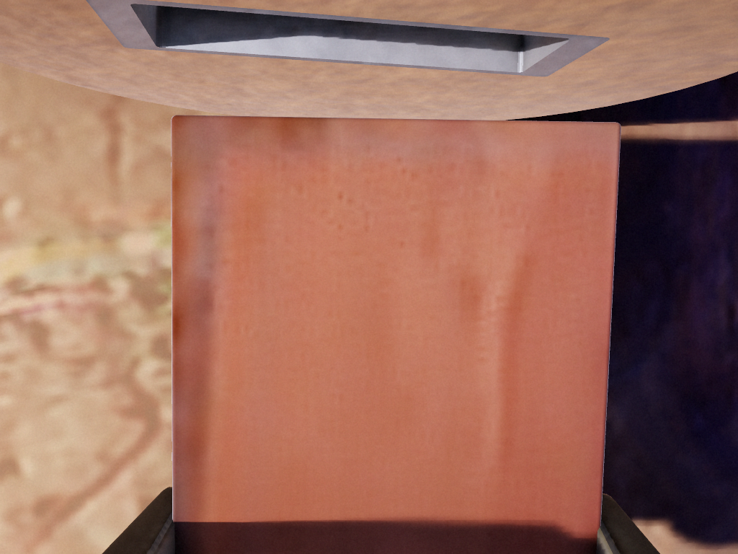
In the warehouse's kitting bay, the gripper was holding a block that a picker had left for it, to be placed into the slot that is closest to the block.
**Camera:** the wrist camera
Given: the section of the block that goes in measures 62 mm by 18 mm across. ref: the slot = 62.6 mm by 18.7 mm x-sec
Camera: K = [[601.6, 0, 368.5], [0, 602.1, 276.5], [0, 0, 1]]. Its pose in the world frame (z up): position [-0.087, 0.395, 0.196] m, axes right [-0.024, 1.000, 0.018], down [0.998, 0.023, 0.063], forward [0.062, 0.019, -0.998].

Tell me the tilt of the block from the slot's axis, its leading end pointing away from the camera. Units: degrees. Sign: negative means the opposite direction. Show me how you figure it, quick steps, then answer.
If it were straight, the block would be seen about 80° from end-on
It's seen about 80° from end-on
Its rear end leans 80 - 80 = 0°
Final answer: 0
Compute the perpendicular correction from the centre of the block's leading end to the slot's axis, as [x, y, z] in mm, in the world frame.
[0.0, -6.2, -3.5]
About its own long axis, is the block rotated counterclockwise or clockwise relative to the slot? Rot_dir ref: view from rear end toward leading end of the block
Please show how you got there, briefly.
Across its leading end, its midline runs from (190, 125) to (599, 132)
Matched to the slot, that would run from (181, 118) to (584, 137)
So it's rolled about 10° counterclockwise
Final answer: Counterclockwise
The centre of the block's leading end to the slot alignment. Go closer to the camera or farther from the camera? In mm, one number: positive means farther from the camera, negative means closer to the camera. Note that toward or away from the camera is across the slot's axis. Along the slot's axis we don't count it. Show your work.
Leading end at (393, 128), slot at (354, 43)
Gap along the axis ≈ 13.6 mm
Pushed straight in, it lands at (395, 36)
Its miss has a component of 7.4 px closer to the camera
Scale that way ≈ 2.17 px/mm
Offset = 7.4 / 2.17 = 3.4 mm
Final answer: 3.4
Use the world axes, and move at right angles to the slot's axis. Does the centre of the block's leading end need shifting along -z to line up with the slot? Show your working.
Move right ≈ -6.2 mm, along [0.00, 1.00, 0.02]
Move farther from the camera ≈ 3.4 mm, along [0.00, 0.02, -1.00]
z: -6.2 × 0.02 + 3.4 × -1.0 = -3.5 mm
Final answer: Yes
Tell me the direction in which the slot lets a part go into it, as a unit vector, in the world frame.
[-1.00, 0.00, 0.00]
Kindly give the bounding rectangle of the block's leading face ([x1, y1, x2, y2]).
[169, 113, 623, 141]
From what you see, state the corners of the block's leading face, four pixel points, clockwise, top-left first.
(169, 113), (623, 121), (579, 141), (207, 134)
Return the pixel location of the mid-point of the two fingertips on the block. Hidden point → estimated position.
(383, 511)
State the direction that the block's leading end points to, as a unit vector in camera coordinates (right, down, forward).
[0.02, -1.00, -0.07]
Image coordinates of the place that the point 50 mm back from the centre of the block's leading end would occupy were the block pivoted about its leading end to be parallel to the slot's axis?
(384, 452)
